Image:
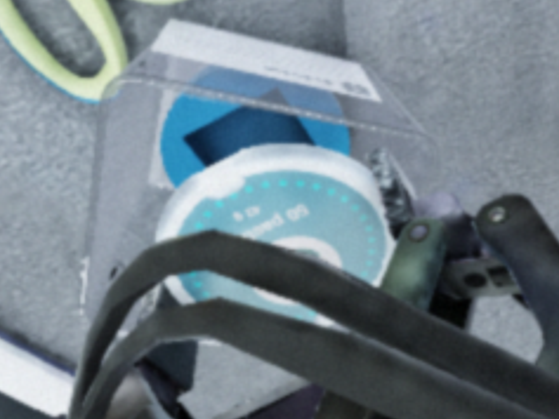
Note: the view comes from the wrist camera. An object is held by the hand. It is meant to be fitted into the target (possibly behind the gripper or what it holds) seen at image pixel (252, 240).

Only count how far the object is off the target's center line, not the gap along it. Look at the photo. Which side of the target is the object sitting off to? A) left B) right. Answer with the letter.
B

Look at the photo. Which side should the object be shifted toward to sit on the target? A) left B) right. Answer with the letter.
A

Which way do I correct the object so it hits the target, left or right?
left
